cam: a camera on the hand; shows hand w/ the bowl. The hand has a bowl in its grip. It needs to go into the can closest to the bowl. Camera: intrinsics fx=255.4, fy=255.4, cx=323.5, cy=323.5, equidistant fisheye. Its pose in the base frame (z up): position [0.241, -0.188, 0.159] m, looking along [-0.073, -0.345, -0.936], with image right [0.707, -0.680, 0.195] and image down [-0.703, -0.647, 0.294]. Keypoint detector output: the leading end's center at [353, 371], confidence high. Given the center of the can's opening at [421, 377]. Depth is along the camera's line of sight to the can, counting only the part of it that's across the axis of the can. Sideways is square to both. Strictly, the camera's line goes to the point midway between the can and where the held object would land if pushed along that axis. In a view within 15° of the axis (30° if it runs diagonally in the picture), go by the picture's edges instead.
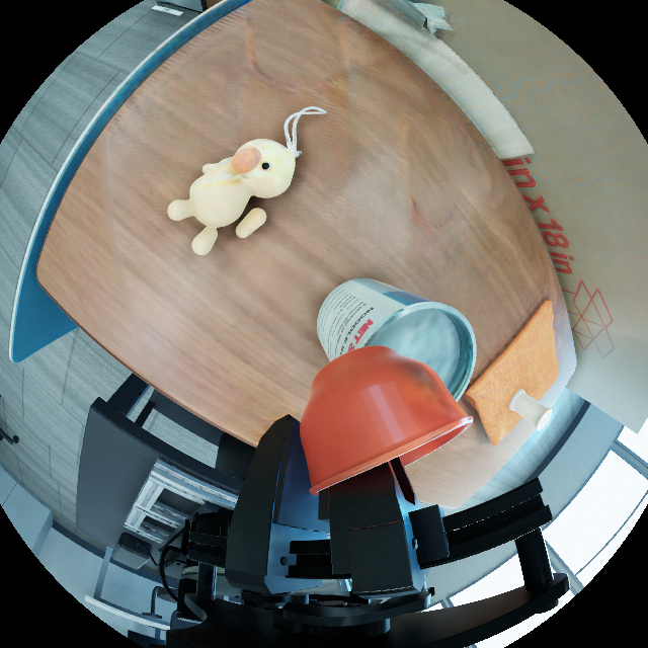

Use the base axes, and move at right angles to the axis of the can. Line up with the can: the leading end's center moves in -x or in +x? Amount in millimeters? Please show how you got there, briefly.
Move right ≈ 16.7 mm, along [1.00, -0.03, 0.00]
Move away from the camera ≈ 33.6 mm, along [-0.03, -1.00, 0.00]
x: 16.7 × 1.0 + 33.6 × -0.03 = 15.7 mm
So: +x, 15.7 mm

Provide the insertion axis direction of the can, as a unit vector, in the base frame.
[0.00, 0.00, -1.00]

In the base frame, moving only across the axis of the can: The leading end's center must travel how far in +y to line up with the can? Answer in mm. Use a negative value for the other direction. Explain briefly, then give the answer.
Move right ≈ 16.7 mm, along [1.00, -0.03, 0.00]
Move away from the camera ≈ 33.6 mm, along [-0.03, -1.00, 0.00]
y: 16.7 × -0.03 + 33.6 × -1.0 = -34.1 mm
So: -34.1

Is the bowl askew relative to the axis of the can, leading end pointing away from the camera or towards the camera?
Towards

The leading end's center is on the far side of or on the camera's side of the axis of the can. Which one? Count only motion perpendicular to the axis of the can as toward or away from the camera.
Camera's side

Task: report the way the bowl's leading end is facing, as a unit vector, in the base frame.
[0.23, 0.45, -0.86]

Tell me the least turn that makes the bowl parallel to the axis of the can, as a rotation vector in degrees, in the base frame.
[-27, 14, 0]

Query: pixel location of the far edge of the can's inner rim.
[446, 410]

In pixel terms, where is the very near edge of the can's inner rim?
[383, 330]

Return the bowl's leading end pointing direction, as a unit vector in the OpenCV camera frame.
[-0.31, -0.71, 0.64]

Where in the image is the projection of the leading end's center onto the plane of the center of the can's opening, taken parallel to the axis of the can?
[343, 355]

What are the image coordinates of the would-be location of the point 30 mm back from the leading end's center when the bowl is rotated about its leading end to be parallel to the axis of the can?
[393, 432]
